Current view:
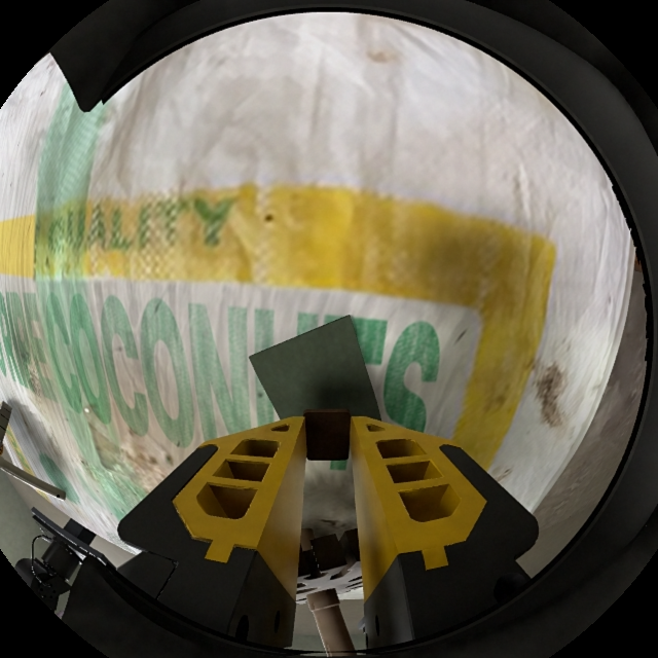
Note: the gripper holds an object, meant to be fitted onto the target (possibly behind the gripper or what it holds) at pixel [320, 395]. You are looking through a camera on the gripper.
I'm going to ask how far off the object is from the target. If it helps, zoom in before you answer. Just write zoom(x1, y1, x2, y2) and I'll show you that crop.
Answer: zoom(160, 260, 450, 550)
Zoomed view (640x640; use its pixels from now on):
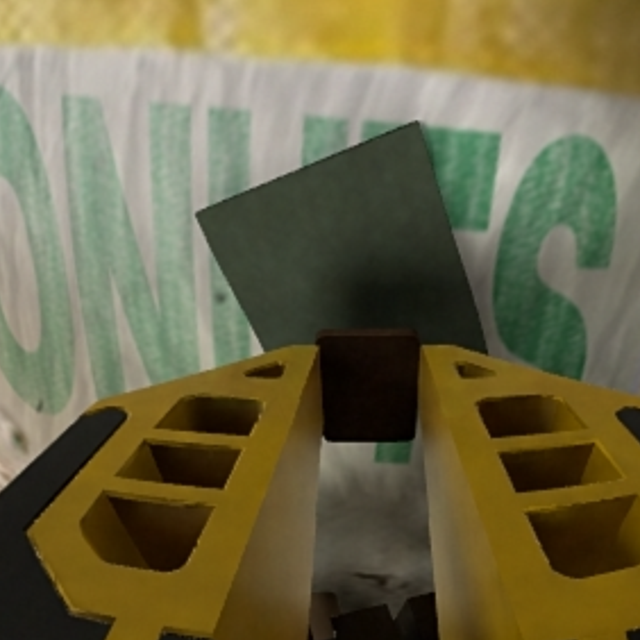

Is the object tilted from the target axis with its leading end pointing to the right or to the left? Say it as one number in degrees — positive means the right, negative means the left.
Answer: 0

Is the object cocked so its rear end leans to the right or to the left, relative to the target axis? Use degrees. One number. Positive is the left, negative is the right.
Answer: 0

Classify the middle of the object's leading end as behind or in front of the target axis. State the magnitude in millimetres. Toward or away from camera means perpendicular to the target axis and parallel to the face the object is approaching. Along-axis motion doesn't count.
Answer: Behind, 1.9 mm

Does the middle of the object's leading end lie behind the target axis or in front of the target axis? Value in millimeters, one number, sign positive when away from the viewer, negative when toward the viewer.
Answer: 1.9

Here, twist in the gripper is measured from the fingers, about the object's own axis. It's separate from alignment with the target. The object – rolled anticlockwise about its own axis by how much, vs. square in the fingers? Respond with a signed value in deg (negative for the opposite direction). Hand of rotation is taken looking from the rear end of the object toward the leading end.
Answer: 0

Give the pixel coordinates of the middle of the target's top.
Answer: (354, 298)

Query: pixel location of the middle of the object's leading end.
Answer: (368, 385)

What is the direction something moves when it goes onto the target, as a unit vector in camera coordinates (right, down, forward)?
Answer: [0.00, -0.27, 0.96]

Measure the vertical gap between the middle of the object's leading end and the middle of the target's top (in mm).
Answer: 26.0 mm

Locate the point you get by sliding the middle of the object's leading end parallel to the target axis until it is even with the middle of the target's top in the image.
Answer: (369, 307)

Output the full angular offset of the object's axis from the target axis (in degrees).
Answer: 4°
